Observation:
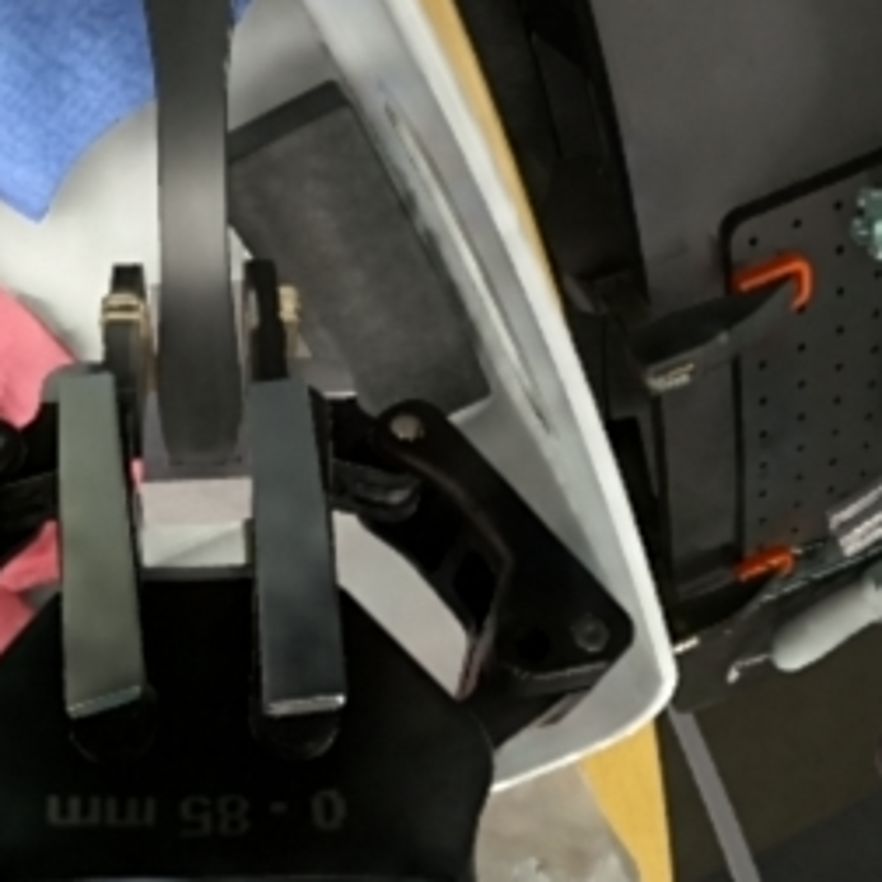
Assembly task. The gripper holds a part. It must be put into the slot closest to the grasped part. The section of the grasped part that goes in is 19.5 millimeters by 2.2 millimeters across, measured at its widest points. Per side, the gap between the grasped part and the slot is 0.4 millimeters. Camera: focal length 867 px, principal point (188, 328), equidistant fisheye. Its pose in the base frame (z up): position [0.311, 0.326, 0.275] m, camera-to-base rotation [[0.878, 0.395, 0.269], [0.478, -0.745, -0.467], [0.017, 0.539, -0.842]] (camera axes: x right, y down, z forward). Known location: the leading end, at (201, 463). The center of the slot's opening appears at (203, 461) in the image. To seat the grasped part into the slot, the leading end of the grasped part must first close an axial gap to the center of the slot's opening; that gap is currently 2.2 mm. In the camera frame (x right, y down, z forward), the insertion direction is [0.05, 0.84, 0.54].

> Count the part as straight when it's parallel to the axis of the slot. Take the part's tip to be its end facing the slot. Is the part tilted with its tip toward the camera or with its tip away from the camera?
It's tilted 6.4° with its tip away from the camera.

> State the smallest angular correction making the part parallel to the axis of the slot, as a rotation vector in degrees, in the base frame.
[-5, -3, 1]

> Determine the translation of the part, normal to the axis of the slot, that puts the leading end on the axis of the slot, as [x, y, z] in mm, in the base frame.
[0.4, 0.3, -3.3]

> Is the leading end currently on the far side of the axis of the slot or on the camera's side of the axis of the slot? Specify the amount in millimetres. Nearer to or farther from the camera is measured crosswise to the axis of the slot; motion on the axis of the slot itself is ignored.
3 mm to the camera's side

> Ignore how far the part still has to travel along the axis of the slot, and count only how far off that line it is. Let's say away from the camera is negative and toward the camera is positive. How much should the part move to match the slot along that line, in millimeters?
-3 mm

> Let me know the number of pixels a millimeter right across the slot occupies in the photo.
3.8

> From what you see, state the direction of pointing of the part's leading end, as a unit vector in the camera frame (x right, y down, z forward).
[0.03, 0.78, 0.63]

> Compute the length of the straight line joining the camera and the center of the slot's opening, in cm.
23.2 cm
